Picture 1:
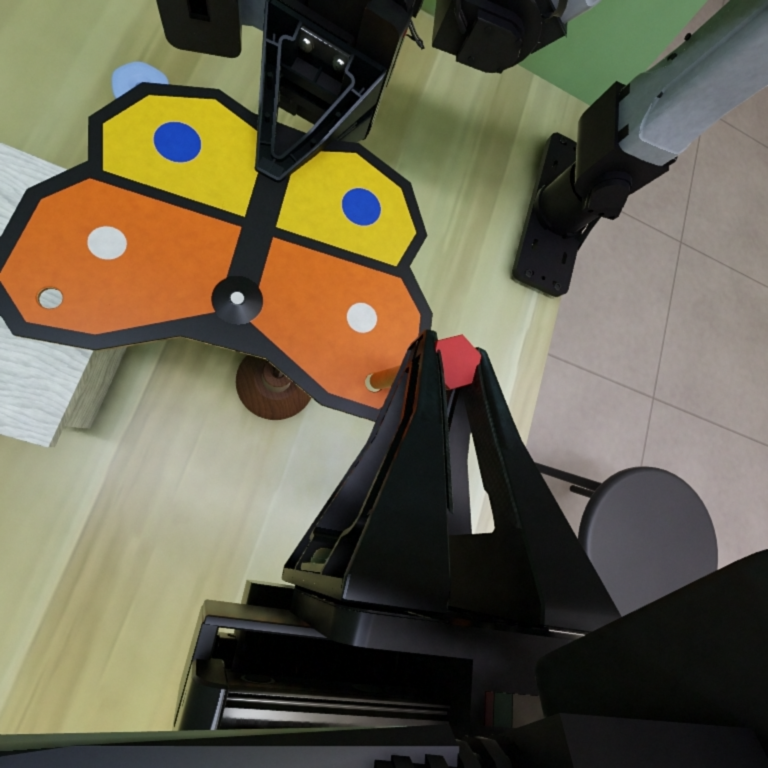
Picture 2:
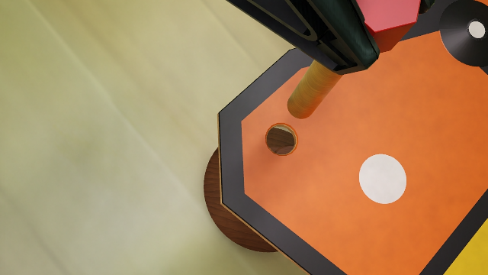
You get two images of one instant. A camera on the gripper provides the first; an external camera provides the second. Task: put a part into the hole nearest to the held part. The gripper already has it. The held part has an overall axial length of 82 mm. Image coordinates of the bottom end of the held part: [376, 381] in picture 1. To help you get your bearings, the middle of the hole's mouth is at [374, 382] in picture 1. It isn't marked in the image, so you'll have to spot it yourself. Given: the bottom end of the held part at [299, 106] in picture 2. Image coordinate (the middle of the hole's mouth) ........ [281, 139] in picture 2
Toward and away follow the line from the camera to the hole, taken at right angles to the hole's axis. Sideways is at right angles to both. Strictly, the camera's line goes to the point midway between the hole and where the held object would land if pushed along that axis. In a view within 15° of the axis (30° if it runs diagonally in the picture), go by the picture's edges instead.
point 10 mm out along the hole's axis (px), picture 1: [379, 379]
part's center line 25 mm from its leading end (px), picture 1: [394, 376]
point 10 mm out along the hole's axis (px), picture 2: [290, 131]
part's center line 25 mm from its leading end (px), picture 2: [318, 81]
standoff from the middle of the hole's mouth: 21 mm
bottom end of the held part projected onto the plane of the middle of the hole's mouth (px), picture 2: [281, 124]
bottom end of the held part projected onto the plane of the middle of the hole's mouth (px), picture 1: [366, 386]
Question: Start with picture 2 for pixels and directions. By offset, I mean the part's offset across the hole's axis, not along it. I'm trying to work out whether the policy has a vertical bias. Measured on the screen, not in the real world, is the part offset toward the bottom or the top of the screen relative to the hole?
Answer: Top
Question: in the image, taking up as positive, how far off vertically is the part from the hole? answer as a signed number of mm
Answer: +5 mm
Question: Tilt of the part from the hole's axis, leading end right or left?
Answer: right
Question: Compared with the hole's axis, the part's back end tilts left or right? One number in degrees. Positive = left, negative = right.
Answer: +4.6
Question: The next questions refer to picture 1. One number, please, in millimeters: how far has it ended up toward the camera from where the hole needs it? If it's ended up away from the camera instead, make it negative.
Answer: +5 mm
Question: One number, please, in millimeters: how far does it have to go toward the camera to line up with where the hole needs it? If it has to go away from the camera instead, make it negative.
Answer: -5 mm
